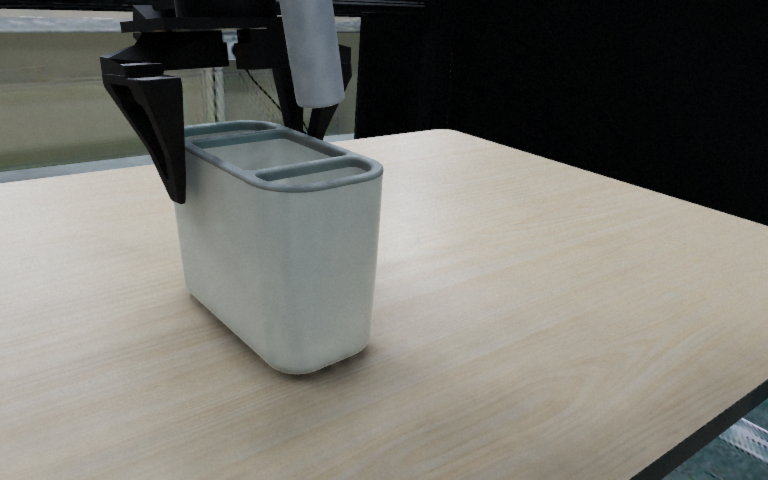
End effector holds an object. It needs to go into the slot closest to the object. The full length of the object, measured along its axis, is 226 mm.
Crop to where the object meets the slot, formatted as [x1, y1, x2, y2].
[160, 0, 450, 290]
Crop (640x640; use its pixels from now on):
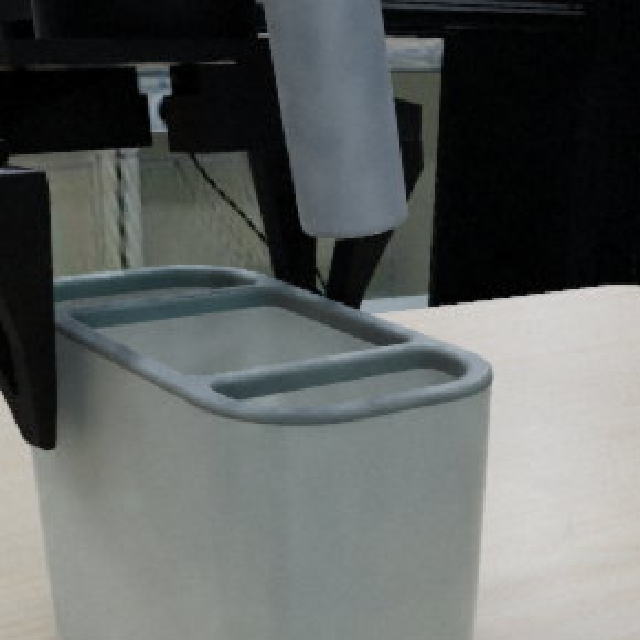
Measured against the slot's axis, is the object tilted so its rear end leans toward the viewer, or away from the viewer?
Toward
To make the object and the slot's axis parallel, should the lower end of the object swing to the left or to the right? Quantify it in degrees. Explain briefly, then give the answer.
Lower end at (355, 226)
30 mm back along its center line: (335, 89)
If it were straight, that would be at (356, 87)
The difference has a component of 21.5 px to the left
At about 4.62 px/mm, that's 21.5 / 4.62 = 4.7 mm
Its rear end leans asin(4.7 / 30) = 9° that way, so its lower end points to the right
So: 9° left
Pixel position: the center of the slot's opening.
(356, 377)
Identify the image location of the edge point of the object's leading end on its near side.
(355, 239)
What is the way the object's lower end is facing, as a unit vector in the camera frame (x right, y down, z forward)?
[0.10, 0.89, 0.45]
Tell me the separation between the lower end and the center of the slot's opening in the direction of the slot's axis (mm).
35.6
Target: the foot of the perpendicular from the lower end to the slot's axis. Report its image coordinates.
(357, 226)
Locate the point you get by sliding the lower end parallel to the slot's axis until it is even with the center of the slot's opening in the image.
(354, 377)
